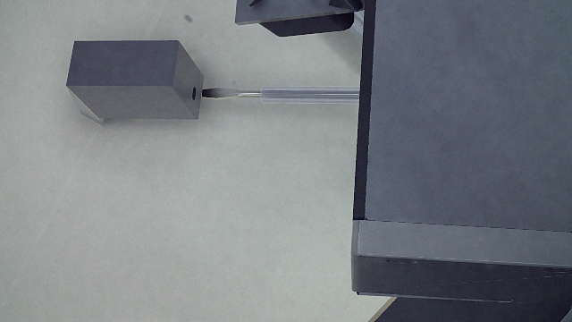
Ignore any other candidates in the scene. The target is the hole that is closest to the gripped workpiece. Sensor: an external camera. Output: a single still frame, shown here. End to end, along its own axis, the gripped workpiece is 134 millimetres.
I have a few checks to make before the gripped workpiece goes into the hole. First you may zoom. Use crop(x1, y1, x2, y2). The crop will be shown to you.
crop(160, 30, 280, 150)
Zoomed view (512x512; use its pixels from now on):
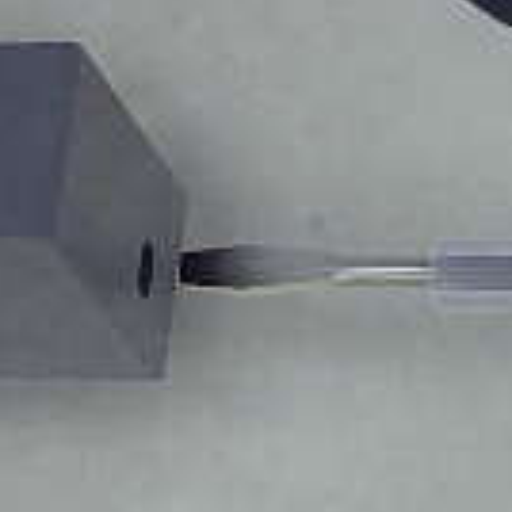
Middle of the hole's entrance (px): (146, 268)
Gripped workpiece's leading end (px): (180, 270)
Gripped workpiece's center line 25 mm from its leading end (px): (461, 272)
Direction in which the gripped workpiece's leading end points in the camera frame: [-0.98, -0.02, 0.20]
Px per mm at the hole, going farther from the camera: 3.8
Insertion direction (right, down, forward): [-0.97, -0.02, 0.24]
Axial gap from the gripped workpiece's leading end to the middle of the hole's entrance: 0.7 mm
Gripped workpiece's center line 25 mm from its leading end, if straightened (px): (459, 272)
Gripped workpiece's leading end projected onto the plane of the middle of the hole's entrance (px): (172, 270)
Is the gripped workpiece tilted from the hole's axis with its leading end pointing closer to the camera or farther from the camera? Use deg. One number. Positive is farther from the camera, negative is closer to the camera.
-1.9
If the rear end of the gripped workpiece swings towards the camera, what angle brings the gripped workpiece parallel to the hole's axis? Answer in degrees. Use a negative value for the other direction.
1.9
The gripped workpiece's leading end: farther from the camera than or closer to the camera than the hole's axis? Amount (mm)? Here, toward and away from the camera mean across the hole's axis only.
Farther, 7.1 mm
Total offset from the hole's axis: 7.1 mm
